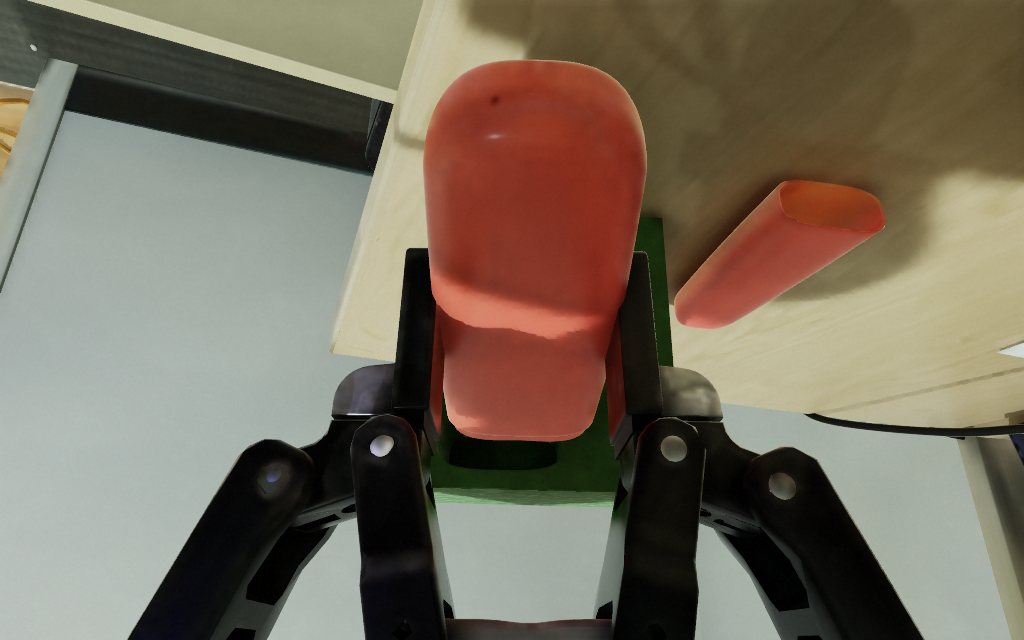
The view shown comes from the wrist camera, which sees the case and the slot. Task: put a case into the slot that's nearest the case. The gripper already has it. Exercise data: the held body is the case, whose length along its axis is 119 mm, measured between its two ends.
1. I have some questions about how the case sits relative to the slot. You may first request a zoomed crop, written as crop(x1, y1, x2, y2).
crop(200, 0, 770, 570)
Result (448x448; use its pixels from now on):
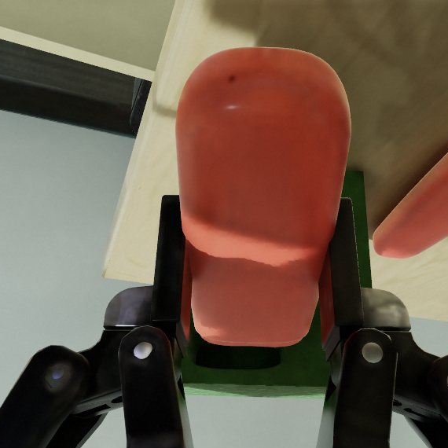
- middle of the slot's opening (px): [235, 345]
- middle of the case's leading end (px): [251, 324]
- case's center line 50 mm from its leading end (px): [255, 257]
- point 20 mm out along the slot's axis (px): [234, 335]
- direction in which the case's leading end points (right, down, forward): [-0.01, 0.53, 0.85]
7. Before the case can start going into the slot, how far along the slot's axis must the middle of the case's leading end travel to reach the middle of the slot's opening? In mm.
Hard to tell from nearly end-on: about 17 to 41 mm. A side view would help.
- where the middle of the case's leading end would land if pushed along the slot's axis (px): [251, 342]
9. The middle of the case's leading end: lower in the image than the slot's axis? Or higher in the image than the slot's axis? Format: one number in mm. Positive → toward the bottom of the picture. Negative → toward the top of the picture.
-2
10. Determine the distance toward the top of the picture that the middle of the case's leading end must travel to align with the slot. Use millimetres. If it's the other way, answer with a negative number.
-2
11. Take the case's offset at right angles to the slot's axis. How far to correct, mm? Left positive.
7 mm
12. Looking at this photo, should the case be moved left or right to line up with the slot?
It should be moved left.
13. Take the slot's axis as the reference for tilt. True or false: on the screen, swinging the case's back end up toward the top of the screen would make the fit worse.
True
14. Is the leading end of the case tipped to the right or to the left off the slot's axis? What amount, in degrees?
left, 1.4°
